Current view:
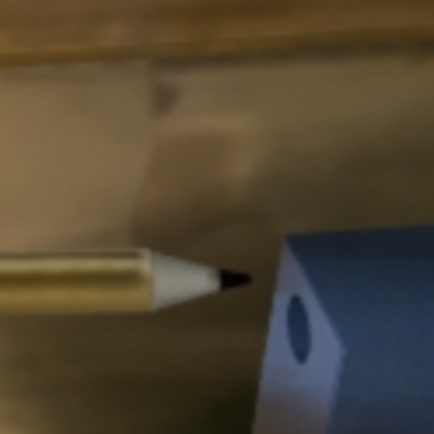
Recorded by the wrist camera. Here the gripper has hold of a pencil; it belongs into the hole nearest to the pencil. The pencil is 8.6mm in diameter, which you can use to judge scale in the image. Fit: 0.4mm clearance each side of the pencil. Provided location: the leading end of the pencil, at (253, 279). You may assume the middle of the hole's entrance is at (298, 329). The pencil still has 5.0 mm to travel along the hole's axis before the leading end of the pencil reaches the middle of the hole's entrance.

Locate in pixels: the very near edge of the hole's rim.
(310, 329)

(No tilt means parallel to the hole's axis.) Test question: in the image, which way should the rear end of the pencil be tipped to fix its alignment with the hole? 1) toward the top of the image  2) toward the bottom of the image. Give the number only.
2

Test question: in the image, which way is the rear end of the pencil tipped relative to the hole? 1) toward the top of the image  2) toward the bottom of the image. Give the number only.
1

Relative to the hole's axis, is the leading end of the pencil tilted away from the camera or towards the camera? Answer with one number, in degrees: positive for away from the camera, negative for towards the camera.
-6

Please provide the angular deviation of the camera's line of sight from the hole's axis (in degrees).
71

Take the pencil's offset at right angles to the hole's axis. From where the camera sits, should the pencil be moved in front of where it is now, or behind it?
in front

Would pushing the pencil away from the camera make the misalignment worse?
Yes

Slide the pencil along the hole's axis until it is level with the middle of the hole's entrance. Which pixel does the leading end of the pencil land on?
(287, 276)

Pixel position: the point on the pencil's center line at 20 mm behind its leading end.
(109, 281)

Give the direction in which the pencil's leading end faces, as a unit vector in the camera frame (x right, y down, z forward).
[1.00, -0.01, 0.03]
